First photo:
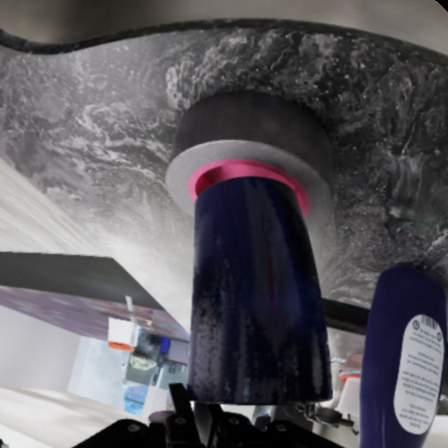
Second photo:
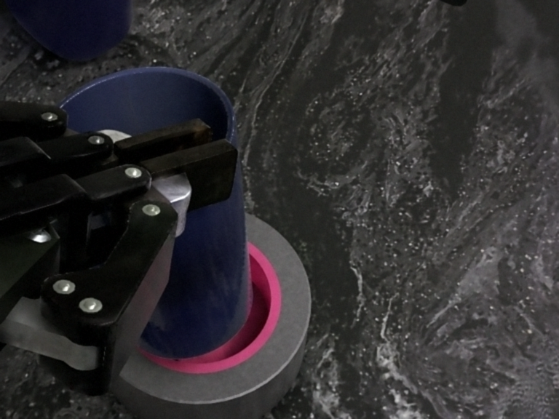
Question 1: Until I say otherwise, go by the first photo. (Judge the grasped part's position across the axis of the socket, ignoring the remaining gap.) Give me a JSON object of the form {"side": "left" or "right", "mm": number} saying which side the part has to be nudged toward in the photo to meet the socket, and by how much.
{"side": "right", "mm": 1}
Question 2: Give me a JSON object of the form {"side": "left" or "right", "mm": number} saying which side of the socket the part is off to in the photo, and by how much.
{"side": "left", "mm": 1}
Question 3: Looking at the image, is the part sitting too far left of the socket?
Yes
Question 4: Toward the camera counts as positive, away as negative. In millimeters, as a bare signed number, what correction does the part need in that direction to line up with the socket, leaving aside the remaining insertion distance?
-10
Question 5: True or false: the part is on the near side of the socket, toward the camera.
True
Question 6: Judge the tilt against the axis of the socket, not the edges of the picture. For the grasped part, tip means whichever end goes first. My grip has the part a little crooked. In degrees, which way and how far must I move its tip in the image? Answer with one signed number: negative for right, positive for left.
-14°
